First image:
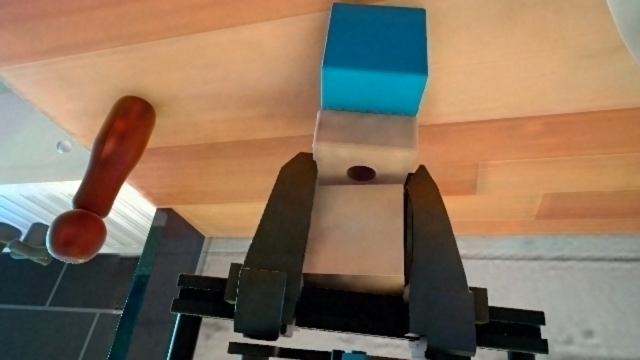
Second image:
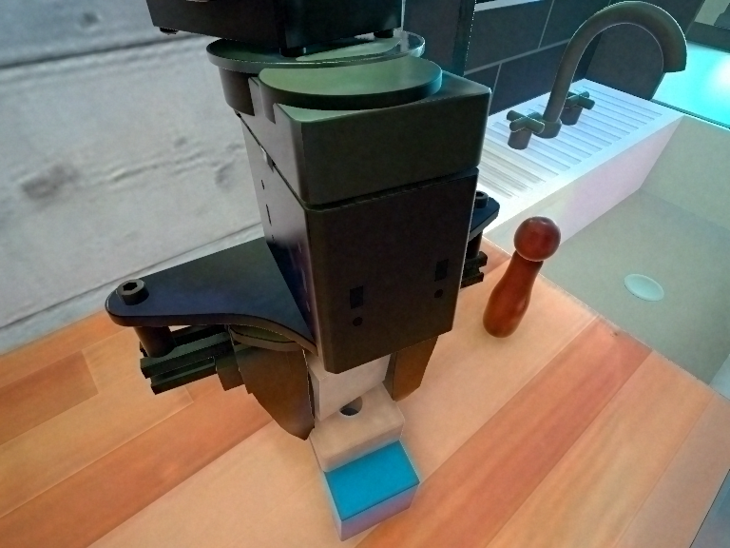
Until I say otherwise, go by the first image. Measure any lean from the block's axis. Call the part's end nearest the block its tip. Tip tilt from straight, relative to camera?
4° away from the camera.
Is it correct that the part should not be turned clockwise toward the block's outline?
No
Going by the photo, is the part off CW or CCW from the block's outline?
It's off 11° CCW.
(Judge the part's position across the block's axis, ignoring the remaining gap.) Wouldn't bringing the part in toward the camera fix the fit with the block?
Yes
